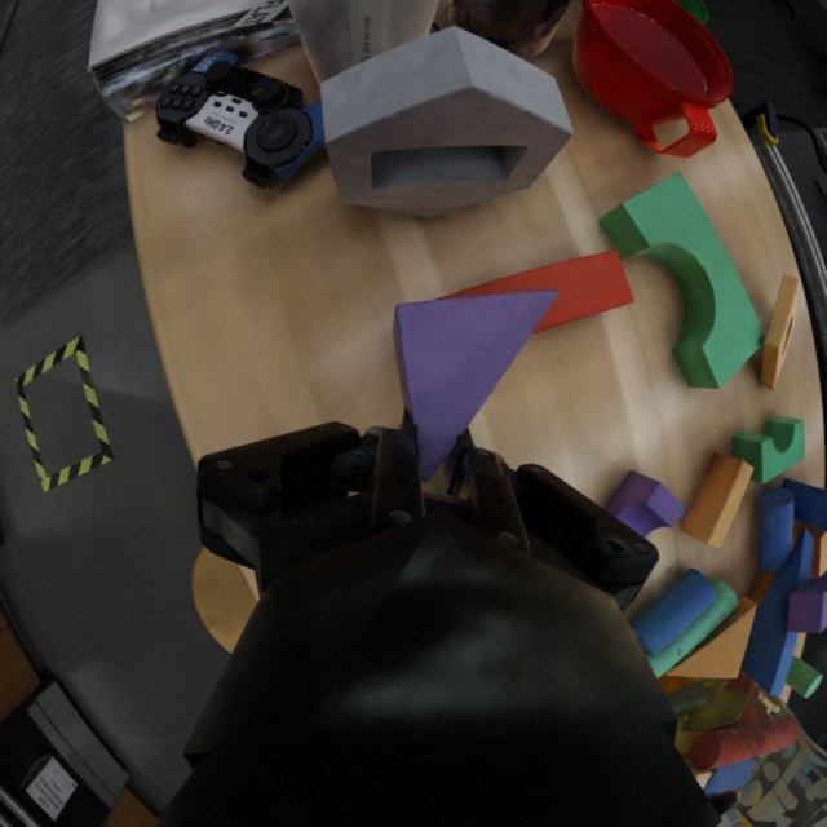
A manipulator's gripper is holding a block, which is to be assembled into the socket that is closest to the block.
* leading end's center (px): (471, 308)
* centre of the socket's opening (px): (446, 165)
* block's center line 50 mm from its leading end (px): (491, 412)
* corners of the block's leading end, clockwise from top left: (394, 303), (558, 287), (529, 313), (391, 329)
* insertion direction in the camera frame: [-0.14, -0.98, -0.10]
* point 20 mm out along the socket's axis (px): (453, 199)
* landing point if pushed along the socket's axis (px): (446, 165)
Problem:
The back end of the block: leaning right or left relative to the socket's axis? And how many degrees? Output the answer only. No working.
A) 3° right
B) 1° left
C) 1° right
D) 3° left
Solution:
A
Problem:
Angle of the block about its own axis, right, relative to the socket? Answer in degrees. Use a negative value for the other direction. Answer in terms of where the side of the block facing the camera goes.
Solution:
2
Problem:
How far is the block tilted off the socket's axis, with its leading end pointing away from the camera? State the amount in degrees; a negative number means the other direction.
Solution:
9
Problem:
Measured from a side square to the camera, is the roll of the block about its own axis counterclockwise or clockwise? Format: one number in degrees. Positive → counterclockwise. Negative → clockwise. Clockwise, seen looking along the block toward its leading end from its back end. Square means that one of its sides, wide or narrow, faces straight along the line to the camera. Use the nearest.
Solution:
-16
